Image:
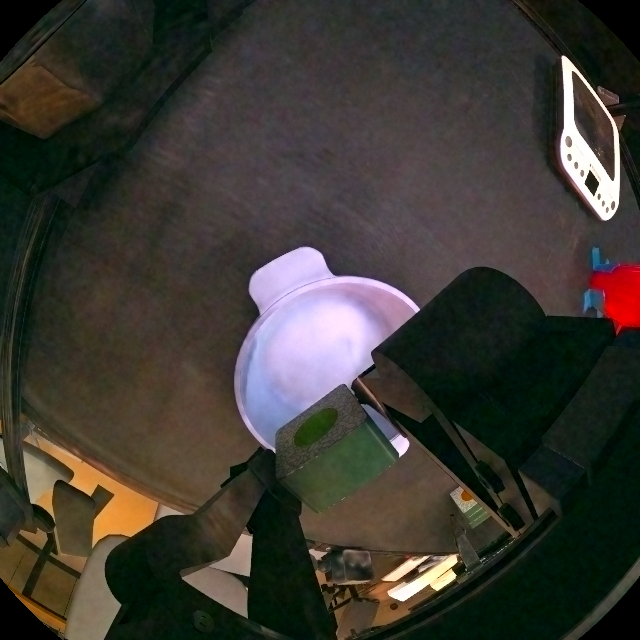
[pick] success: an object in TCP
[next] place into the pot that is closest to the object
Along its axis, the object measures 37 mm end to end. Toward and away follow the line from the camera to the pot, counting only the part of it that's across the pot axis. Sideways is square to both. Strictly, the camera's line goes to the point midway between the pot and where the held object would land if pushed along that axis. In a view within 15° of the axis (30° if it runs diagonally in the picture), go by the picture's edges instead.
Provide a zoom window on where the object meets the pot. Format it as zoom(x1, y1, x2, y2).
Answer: zoom(150, 190, 540, 580)
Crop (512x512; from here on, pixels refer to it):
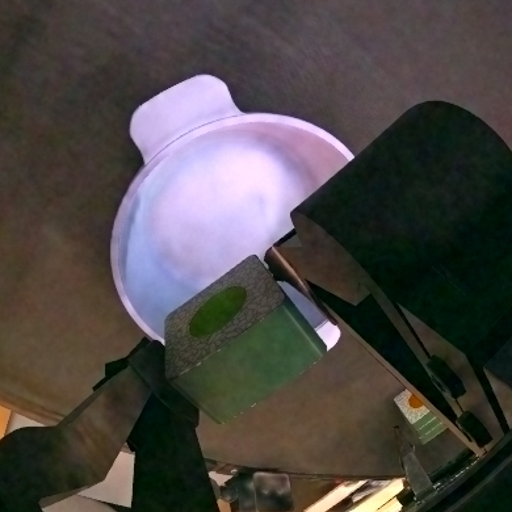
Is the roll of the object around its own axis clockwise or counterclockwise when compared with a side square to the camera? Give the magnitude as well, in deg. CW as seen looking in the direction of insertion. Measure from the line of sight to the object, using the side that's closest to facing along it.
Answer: 19° counterclockwise
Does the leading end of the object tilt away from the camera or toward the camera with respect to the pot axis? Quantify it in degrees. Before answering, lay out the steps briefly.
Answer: Leading end at [227, 307]
30 mm back along its center line: [244, 355]
If it were straight, that would be at [247, 368]
The difference has a component of 12.2 px toward the camera
At about 2.56 px/mm, that's 12.2 / 2.56 = 4.8 mm
Its tail end leans asin(4.8 / 30) = 9° that way, so its leading end points away from the camera
Answer: 9° away
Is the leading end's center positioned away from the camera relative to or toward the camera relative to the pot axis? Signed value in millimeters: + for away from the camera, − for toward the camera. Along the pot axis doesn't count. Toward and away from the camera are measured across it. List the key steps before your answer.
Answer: Leading end at [227, 307], pot at [255, 258]
Gap along the axis ≈ 34.2 mm
Pushed straight in, it lands at [212, 260]
Its miss has a component of 14.9 px toward the camera
Scale that way ≈ 2.05 px/mm
Offset = 14.9 / 2.05 = 7.3 mm
Answer: -7.3
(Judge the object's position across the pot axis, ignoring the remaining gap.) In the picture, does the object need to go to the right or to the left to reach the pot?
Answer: It needs to go to the right.
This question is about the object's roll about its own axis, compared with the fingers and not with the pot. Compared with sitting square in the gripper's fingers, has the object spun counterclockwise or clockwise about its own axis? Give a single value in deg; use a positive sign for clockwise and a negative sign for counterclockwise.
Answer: 3
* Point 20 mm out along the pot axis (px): [268, 282]
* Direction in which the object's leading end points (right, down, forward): [-0.14, -0.09, 0.99]
